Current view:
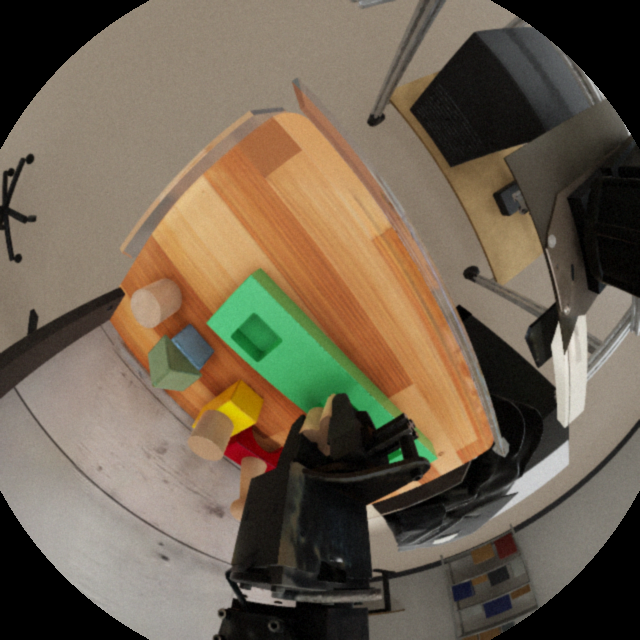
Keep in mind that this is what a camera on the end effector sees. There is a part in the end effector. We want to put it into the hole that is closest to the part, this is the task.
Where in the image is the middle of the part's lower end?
(332, 414)
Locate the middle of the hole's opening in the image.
(334, 409)
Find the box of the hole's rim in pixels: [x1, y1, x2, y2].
[310, 390, 359, 426]
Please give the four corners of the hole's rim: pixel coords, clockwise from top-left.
(310, 408), (337, 390), (359, 410), (332, 426)
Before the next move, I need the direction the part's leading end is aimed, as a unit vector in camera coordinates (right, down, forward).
[0.19, -0.21, 0.96]
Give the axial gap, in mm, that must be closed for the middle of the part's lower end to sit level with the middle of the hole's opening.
17 mm
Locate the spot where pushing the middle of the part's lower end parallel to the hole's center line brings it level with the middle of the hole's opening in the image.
(332, 398)
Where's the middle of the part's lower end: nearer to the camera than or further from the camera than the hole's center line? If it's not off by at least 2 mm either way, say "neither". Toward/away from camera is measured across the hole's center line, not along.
nearer
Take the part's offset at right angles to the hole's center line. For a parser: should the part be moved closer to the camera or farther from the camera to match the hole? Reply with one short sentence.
It should be moved farther from the camera.
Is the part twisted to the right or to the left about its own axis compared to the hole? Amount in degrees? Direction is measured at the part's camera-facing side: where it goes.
left, 2°
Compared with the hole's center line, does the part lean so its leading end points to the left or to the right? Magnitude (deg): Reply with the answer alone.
right, 9°
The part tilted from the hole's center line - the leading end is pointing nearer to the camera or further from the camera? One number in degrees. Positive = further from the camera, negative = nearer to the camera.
+10
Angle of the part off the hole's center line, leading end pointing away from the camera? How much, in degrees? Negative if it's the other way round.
+10
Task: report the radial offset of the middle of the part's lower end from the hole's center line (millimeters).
12 mm
